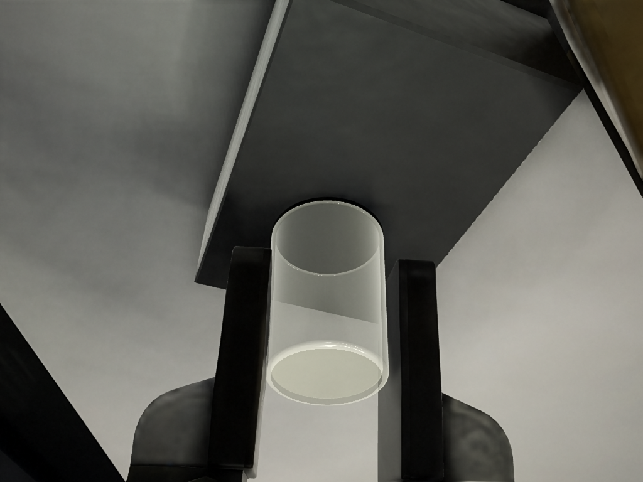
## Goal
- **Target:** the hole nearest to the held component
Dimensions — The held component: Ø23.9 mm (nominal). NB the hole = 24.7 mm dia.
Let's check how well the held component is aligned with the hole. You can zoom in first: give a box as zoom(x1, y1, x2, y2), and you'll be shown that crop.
zoom(170, 120, 520, 470)
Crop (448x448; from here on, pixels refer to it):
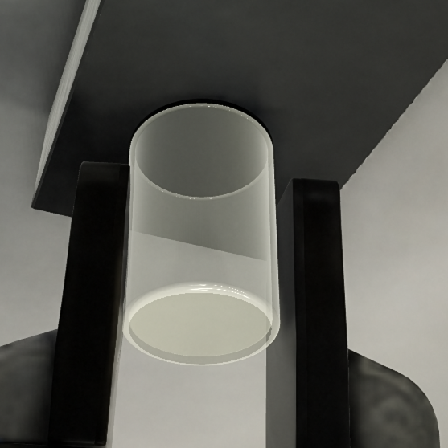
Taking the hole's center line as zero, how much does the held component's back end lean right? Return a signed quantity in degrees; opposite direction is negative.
0
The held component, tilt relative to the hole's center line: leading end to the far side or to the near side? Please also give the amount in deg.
0 deg
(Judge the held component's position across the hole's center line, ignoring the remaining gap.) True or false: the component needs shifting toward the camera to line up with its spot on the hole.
False
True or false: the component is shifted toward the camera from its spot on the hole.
True
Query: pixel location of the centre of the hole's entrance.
(201,150)
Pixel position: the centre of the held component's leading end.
(201,154)
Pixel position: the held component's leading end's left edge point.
(130,154)
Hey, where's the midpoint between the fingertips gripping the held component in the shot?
(203,193)
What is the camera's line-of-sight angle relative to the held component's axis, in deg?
47
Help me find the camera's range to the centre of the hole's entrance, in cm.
12.7 cm
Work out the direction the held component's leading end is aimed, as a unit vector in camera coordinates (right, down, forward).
[0.01, -0.73, 0.68]
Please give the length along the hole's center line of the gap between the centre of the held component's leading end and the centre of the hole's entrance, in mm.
2.9
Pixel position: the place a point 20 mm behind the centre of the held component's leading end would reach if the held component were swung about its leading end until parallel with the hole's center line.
(201,252)
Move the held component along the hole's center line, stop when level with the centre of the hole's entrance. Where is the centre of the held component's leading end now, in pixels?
(201,141)
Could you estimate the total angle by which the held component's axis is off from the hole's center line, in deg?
0
